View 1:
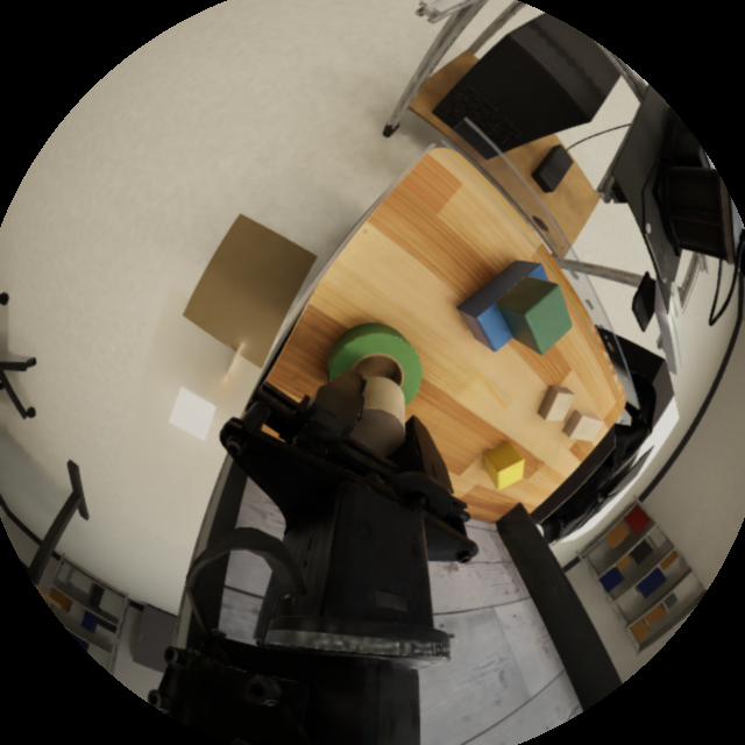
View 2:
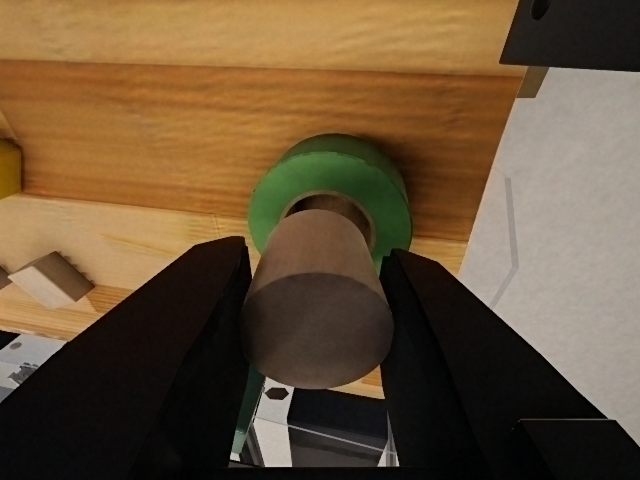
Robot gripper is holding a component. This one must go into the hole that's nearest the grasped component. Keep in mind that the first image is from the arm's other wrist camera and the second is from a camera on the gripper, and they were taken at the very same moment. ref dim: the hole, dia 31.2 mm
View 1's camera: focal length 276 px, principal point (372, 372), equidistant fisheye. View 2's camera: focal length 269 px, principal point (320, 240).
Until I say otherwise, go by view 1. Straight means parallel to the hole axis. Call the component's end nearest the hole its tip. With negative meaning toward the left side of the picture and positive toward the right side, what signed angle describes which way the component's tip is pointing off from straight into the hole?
+12.9°
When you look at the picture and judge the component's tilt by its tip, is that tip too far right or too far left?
The tip is too far right.
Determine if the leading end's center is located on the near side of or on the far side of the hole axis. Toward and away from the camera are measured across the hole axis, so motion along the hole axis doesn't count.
Far side
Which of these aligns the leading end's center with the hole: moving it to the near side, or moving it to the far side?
Near side
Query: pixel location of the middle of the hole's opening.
(376, 379)
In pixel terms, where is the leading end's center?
(377, 400)
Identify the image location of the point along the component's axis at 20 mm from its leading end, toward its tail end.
(374, 421)
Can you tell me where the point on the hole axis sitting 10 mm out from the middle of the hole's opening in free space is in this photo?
(379, 387)
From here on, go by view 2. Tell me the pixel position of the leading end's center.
(316, 257)
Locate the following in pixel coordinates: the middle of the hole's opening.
(326, 235)
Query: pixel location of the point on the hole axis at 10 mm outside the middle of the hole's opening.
(321, 252)
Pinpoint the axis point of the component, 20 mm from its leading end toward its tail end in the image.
(315, 302)
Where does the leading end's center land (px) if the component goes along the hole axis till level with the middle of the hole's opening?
(325, 225)
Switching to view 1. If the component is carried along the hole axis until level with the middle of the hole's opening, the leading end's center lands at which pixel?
(372, 385)
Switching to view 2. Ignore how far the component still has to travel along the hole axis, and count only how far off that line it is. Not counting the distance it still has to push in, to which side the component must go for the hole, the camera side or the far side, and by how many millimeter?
To the far side, 4.0 mm.
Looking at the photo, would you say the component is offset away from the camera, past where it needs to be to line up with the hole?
No
